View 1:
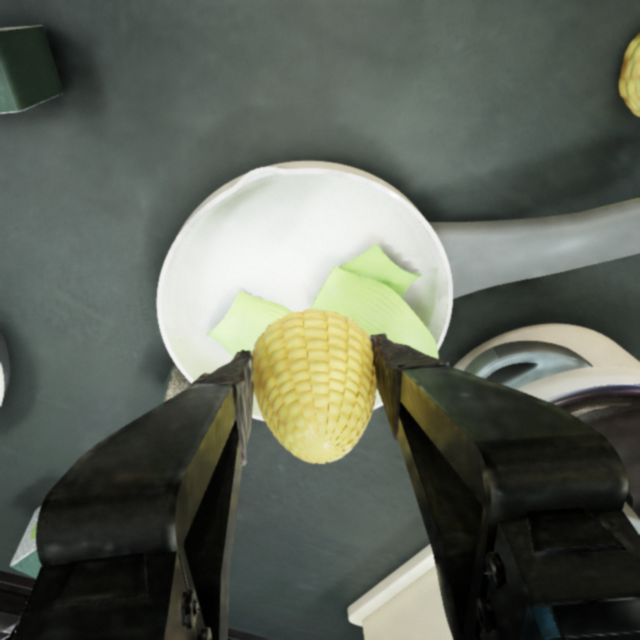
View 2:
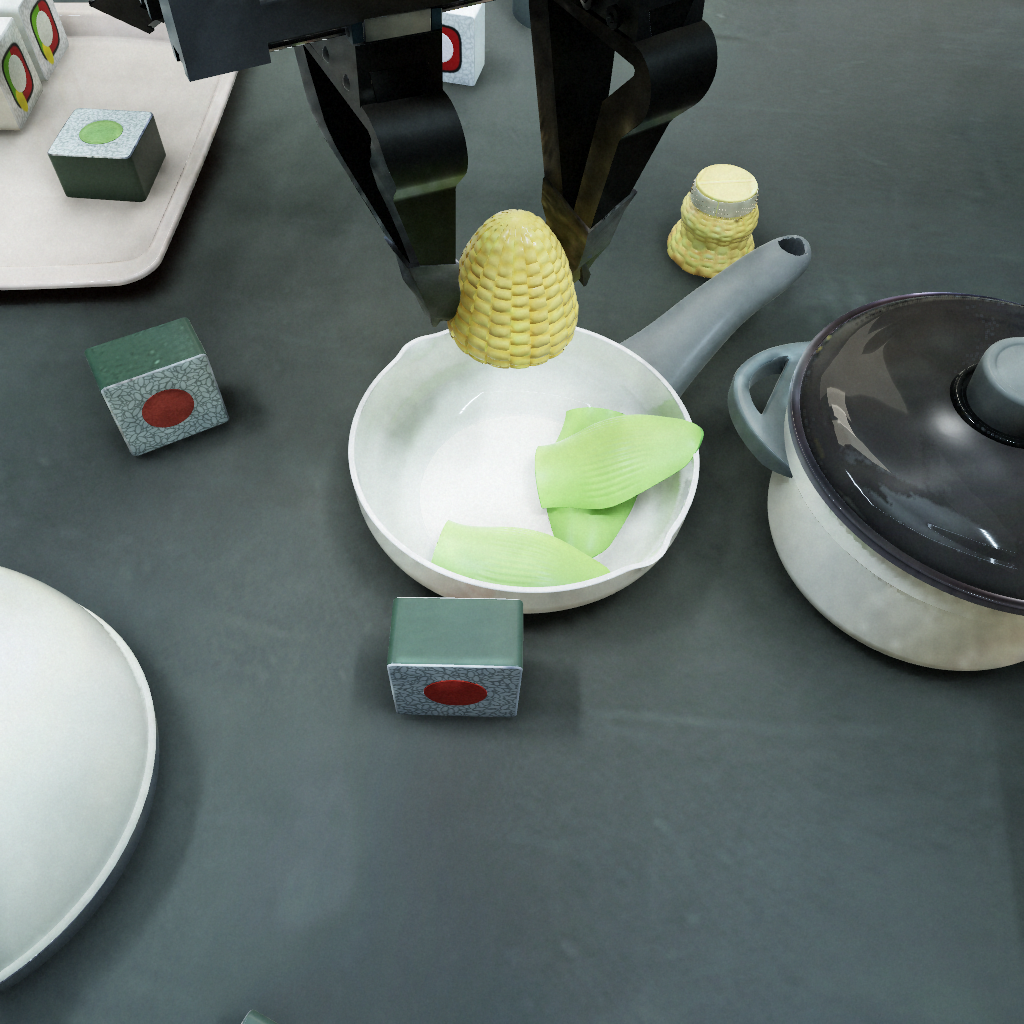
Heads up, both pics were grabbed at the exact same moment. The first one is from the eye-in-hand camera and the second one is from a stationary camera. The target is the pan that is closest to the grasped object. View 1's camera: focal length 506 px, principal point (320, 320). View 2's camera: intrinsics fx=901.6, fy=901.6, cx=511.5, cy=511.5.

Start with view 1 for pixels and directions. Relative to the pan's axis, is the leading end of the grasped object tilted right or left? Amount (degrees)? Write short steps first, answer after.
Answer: Leading end at (313, 359)
30 mm back along its center line: (320, 428)
If it were straight, that would be at (320, 428)
The difference has a component of 0.2 px left
At about 3.82 px/mm, that's 0.2 / 3.82 = 0.1 mm
Its rear end leans asin(0.1 / 30) = 0° that way
Answer: 0 deg
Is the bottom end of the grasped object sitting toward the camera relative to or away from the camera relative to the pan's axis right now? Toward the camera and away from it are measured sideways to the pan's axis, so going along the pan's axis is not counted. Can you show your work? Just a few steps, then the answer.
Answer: View 1: leading end at (313, 359), pan at (307, 317)
View 2: leading end at (511, 323), pan at (523, 442)
Let g be the gap along the axis, d the offset away from view 1's camera, and s the offset to the right in view 1
s ≈ 0.8 mm
In view 1 it looks 13.2 mm out along the axis: 0.53 g + 0.85 d = 13.2
In view 2 it looks 35.1 mm out along the axis: 0.63 g - 0.65 d + 0.43 s = 35.1
Solving: g = 43.3 mm, d = -11.5 mm
Answer: Toward
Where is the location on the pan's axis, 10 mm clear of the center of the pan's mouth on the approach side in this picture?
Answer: (308, 331)
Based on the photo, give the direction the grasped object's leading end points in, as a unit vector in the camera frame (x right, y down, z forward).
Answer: [-0.07, -0.54, 0.84]
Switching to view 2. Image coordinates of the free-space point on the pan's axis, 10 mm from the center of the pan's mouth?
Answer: (524, 422)
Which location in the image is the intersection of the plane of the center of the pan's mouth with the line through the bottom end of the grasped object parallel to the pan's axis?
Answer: (508, 418)
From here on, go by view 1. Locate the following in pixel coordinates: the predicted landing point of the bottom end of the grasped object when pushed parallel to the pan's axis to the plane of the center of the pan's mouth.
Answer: (306, 291)
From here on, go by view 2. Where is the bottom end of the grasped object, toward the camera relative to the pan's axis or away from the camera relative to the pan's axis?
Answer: Away
